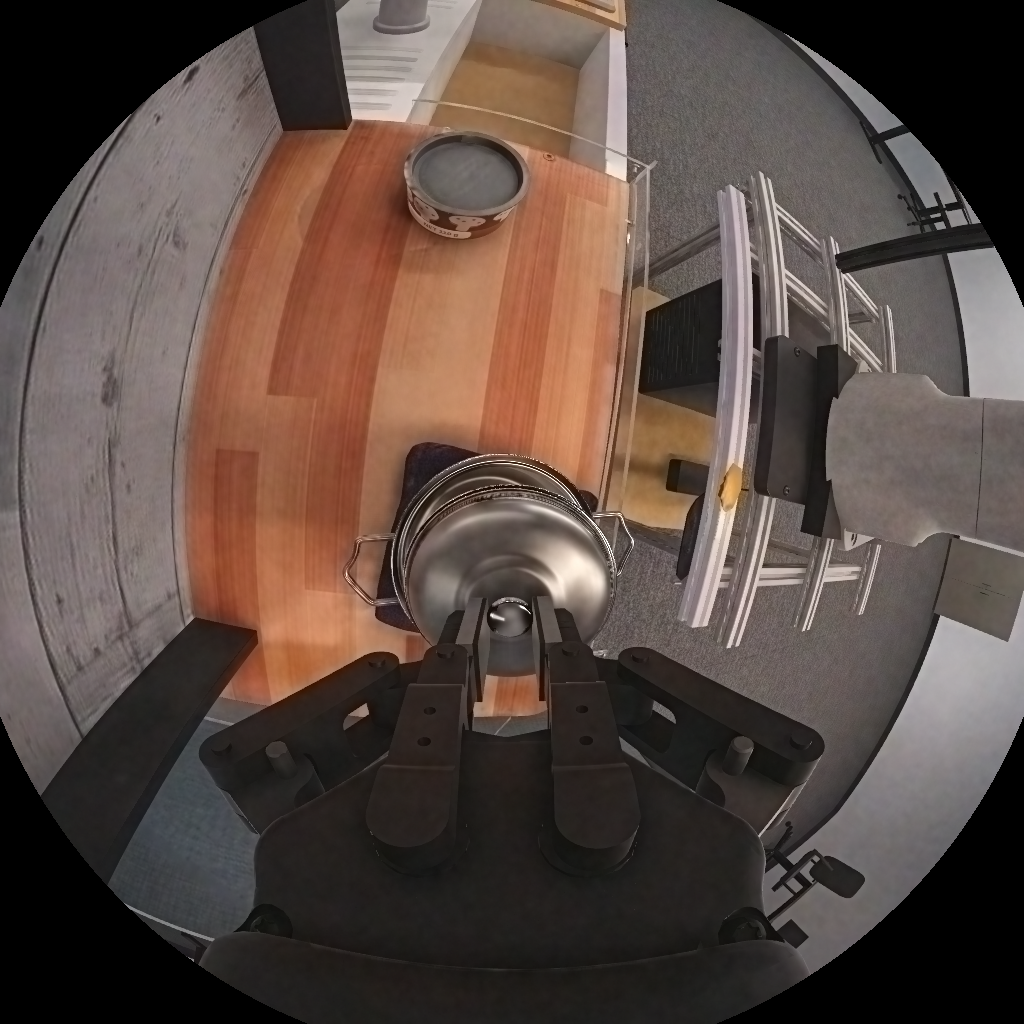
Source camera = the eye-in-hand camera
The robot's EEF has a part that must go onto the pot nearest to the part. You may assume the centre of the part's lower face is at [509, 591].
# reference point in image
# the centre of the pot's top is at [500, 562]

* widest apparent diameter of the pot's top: 204 px
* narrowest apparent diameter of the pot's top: 190 px
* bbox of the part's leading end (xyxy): [403, 483, 616, 675]
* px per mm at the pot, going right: 2.1
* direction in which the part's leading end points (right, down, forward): [-0.01, -0.26, 0.96]
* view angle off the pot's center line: 22.3°
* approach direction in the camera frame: [-0.27, -0.17, 0.95]
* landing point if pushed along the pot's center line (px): [499, 577]

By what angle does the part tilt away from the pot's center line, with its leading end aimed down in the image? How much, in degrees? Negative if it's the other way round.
-5.1

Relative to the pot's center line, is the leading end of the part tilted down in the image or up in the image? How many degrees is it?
5.1° up

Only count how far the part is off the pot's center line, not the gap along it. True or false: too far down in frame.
True
